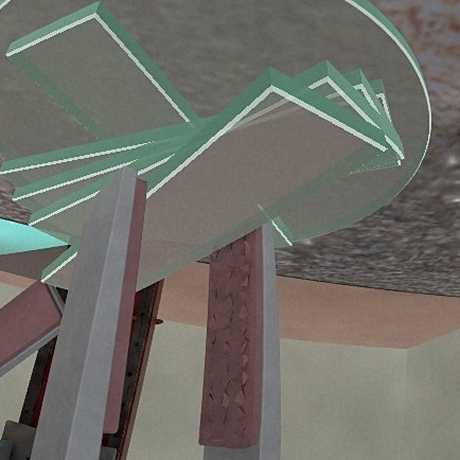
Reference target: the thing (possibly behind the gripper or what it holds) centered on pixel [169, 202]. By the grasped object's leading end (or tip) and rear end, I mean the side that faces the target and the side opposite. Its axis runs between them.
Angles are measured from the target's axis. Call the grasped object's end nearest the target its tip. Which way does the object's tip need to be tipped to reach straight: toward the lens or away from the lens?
Toward the lens, by 3°.
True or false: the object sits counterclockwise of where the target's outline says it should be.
True.
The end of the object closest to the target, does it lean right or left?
It leans left.
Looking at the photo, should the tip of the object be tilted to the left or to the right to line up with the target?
To the right.
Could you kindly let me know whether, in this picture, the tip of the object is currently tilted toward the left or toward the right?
The tip is tilted toward the left.
